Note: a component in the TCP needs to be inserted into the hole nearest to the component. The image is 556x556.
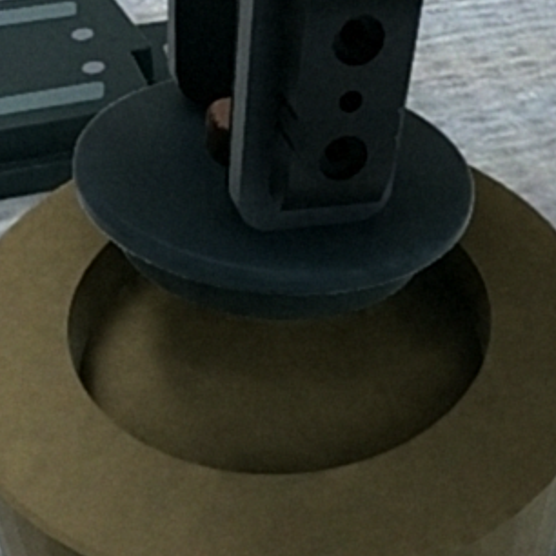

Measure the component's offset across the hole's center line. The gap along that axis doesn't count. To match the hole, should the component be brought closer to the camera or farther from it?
Closer

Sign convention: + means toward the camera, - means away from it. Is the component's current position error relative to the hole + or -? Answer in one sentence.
The error is -.

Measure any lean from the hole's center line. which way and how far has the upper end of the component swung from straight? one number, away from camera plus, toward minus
+6.3°

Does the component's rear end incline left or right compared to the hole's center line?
Right

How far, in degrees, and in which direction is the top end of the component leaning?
5.9° to the right
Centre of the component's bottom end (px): (272, 225)
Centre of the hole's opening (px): (281, 304)
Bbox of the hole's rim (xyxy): [67, 177, 491, 473]
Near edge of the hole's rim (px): (288, 474)
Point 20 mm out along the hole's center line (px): (278, 205)
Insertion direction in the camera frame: [-0.03, 0.75, 0.67]
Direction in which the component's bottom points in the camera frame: [-0.12, 0.81, 0.57]
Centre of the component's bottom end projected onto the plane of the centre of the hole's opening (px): (274, 261)
